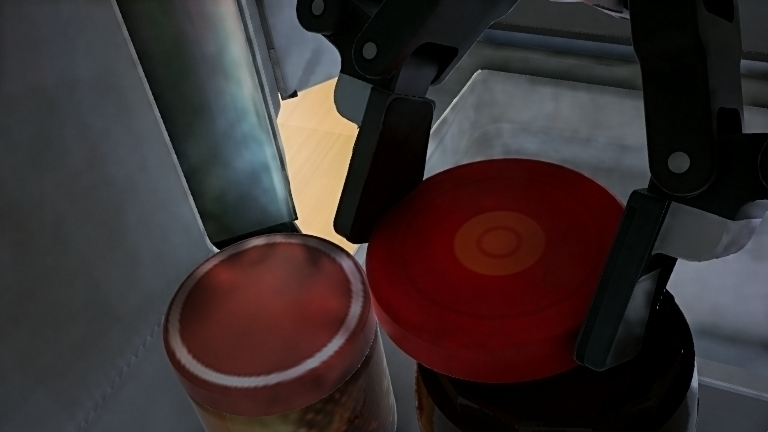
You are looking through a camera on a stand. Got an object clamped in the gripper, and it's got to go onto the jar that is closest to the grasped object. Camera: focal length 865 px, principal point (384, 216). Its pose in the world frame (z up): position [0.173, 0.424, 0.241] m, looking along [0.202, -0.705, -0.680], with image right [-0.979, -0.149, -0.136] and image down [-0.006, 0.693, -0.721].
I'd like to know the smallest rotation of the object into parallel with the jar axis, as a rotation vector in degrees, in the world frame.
[-1, -1, 0]
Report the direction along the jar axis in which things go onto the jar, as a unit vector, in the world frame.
[0.00, 0.00, -1.00]
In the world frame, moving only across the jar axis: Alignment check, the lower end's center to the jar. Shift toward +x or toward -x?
-x
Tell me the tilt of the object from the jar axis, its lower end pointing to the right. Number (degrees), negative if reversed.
1.3
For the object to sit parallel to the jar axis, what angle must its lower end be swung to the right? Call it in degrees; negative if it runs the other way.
-1.3
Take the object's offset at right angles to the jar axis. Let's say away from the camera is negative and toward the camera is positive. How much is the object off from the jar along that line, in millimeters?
-12.7 mm
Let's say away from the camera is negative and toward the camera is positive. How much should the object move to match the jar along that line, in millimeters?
+12.7 mm
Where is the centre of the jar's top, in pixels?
(551, 321)
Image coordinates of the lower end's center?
(502, 274)
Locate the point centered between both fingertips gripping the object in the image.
(462, 312)
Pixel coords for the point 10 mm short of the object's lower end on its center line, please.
(499, 245)
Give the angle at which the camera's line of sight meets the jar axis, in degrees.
39.3
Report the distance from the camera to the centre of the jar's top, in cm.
20.4 cm
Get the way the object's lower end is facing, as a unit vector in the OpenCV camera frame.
[0.16, 0.73, 0.67]
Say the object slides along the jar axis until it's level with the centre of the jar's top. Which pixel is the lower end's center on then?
(502, 281)
